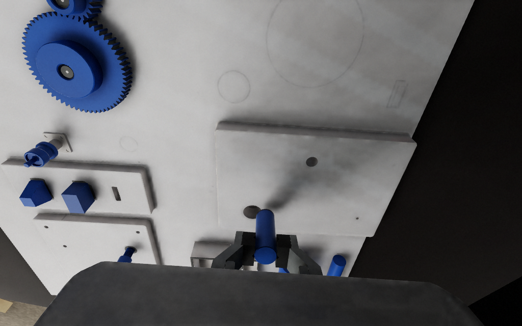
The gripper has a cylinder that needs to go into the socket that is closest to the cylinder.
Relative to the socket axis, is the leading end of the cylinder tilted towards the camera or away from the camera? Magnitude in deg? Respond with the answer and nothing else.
13 degrees away
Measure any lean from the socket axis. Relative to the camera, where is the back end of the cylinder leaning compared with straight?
Toward the camera
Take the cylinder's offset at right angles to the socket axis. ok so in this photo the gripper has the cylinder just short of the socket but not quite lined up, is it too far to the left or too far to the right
too far to the right
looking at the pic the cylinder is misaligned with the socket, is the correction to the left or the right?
to the left
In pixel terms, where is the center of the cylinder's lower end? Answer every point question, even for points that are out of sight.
(265, 216)
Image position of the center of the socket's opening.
(252, 212)
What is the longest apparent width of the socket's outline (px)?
19
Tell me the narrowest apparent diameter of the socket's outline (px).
13
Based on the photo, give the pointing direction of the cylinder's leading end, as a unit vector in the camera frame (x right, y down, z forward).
[0.01, -0.35, 0.94]
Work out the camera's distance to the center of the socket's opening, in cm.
23.2 cm
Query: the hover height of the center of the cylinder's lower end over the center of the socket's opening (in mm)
8.4
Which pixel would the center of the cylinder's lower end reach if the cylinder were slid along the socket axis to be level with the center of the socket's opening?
(265, 209)
